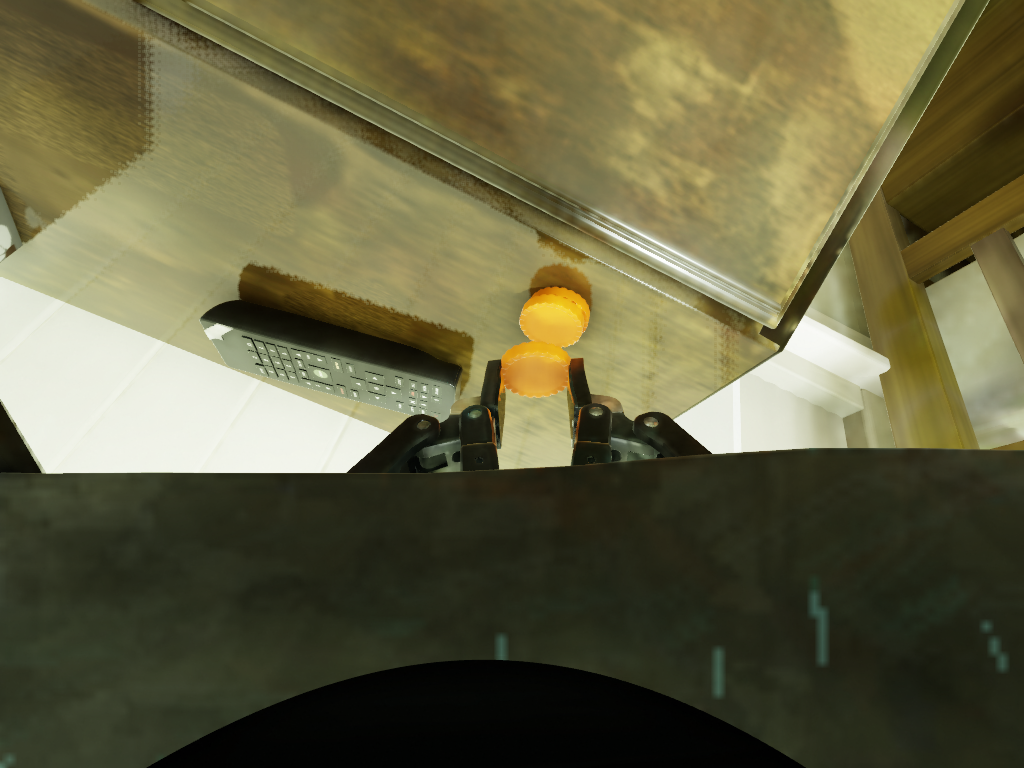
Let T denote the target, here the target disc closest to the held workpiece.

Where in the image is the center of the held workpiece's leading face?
[535, 364]

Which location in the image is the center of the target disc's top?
[550, 327]

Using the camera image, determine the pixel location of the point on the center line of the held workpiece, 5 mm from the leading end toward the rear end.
[535, 373]

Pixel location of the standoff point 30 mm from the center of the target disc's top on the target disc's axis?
[537, 374]

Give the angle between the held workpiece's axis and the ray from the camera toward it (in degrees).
49.9°

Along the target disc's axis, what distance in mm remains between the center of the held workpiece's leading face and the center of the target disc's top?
30.6 mm

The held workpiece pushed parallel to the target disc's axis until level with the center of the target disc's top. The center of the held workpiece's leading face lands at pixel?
[549, 316]

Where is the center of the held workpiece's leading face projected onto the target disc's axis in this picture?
[537, 375]

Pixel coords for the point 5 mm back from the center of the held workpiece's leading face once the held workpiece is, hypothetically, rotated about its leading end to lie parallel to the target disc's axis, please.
[533, 373]

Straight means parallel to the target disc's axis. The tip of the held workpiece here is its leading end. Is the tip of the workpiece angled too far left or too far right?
Too far left

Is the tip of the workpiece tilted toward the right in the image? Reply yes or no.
no

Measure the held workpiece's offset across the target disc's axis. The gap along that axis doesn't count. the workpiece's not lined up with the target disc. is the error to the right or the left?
to the left

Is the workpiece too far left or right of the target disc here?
left

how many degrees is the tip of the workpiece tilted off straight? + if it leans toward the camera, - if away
-3.9°

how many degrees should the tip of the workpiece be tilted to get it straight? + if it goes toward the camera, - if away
+3.9°

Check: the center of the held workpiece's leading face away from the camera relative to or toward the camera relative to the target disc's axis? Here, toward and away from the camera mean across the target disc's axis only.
toward
